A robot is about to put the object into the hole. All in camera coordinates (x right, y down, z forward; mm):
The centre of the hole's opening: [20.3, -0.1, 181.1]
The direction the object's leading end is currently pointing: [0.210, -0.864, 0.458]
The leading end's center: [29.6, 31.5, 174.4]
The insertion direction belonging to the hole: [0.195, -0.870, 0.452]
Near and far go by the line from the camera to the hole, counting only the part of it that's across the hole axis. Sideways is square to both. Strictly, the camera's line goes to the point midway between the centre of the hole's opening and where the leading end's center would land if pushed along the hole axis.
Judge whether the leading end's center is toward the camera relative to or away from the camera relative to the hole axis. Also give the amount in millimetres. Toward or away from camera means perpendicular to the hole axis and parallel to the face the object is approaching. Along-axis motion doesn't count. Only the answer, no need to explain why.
Away, 9.6 mm
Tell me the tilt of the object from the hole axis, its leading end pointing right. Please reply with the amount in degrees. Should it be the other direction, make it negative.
0.8
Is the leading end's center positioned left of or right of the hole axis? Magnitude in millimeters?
Right, 14.6 mm
